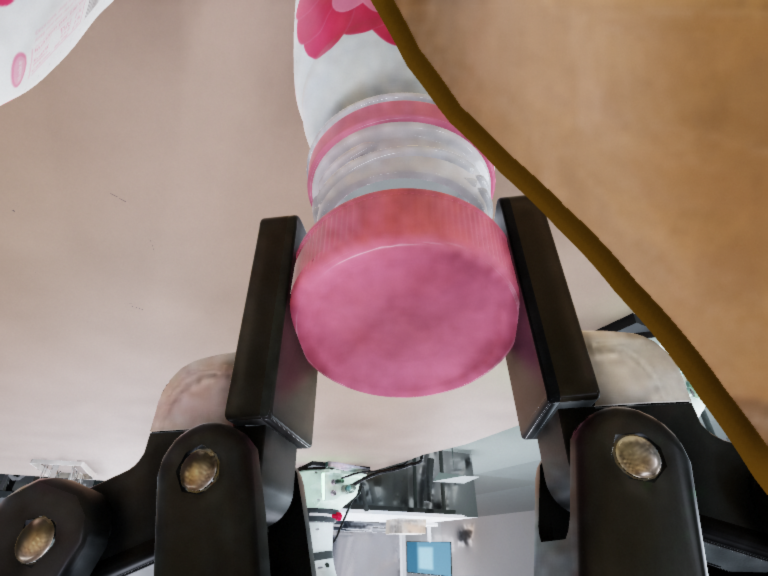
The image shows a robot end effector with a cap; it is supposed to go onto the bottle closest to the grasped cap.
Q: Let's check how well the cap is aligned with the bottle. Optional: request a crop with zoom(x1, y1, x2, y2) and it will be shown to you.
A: zoom(190, 0, 580, 390)
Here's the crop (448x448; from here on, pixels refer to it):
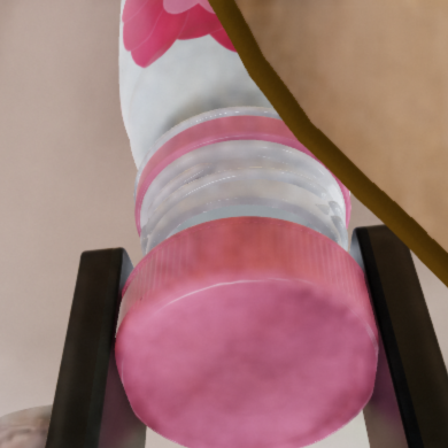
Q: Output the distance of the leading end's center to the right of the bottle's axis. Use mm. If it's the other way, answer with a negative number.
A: -0.1
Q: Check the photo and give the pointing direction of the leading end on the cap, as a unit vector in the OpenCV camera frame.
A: [0.01, -0.67, 0.75]
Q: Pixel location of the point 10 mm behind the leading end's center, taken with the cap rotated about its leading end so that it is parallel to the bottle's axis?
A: [246, 384]
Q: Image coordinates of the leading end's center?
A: [245, 329]
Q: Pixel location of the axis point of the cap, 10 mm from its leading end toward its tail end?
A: [246, 374]
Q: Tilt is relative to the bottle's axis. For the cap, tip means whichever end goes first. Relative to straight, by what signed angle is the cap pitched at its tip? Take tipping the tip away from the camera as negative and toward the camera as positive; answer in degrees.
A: -15°
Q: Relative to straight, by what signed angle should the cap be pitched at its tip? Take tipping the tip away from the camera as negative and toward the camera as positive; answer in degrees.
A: +15°
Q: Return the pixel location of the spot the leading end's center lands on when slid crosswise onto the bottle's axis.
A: [245, 330]
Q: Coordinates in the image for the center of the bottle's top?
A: [243, 271]
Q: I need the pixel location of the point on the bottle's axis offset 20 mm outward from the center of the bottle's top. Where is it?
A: [247, 370]
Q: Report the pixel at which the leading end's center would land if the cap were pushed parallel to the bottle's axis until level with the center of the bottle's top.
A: [243, 269]
